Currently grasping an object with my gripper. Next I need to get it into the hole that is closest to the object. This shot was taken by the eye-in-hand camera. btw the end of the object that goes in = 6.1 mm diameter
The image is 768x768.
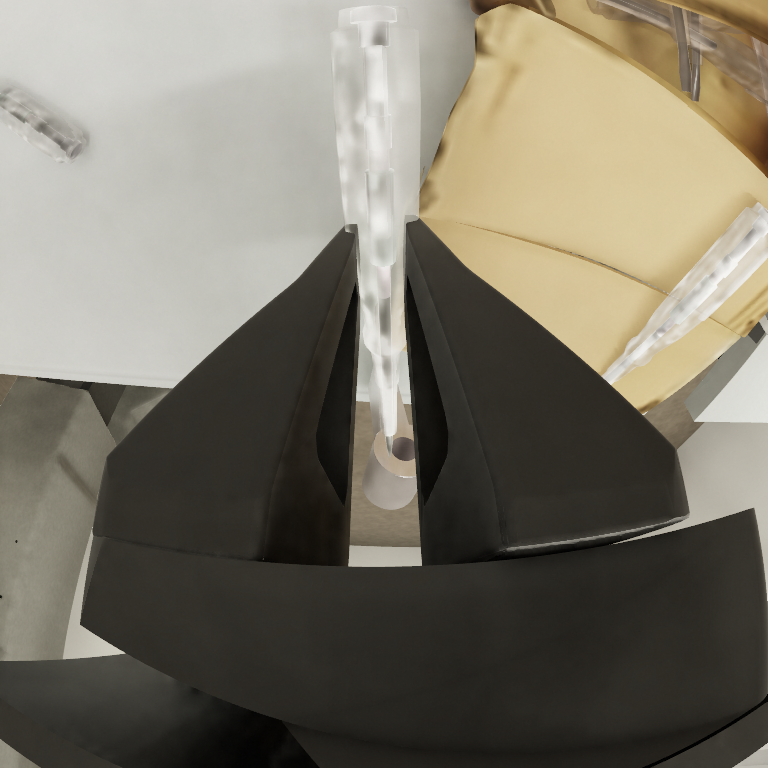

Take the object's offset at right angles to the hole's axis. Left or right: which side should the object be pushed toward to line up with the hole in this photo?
right

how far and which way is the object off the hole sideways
5 mm left

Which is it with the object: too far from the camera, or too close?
Too close to the camera, 8 mm.

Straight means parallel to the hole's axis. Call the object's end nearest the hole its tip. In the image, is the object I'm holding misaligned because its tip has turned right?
Yes

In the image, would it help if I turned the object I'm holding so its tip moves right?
No

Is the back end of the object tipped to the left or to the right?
left
